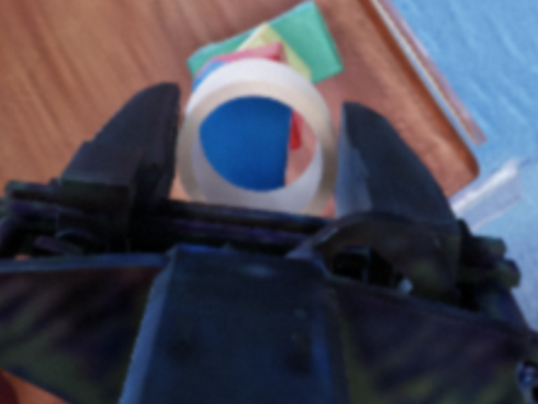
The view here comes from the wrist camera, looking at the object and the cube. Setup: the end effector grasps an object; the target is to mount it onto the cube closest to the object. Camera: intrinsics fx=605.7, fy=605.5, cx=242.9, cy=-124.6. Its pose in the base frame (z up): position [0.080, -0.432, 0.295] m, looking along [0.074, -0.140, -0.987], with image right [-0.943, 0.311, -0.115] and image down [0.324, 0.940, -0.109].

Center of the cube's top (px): x=237, y=140
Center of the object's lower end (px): x=258, y=132
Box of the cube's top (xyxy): [181, 78, 293, 205]
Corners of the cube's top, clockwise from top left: x=193, y=78, x=293, y=92, x=283, y=205, x=181, y=189
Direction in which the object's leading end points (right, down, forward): [0.05, -0.04, 1.00]
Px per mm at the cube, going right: 3.6
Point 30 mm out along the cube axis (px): x=221, y=182
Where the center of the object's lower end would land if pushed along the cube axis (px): x=260, y=125
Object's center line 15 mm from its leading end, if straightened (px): x=252, y=151

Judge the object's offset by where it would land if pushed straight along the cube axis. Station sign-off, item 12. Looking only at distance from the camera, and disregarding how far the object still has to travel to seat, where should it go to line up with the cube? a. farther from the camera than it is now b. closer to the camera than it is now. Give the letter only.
a

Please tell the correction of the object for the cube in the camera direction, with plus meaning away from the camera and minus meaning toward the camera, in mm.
+6.5 mm

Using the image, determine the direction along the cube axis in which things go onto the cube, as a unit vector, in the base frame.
[0.00, 0.00, -1.00]

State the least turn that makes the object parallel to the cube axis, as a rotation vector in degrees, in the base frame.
[10, 1, 0]

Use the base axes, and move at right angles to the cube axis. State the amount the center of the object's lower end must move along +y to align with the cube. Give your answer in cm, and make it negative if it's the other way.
0.22

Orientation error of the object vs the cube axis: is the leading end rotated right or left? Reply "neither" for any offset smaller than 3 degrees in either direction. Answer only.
Left

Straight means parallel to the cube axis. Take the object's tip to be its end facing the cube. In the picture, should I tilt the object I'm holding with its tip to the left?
No

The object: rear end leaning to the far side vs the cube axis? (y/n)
Yes

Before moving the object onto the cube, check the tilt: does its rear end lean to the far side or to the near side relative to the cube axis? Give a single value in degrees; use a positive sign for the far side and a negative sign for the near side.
7
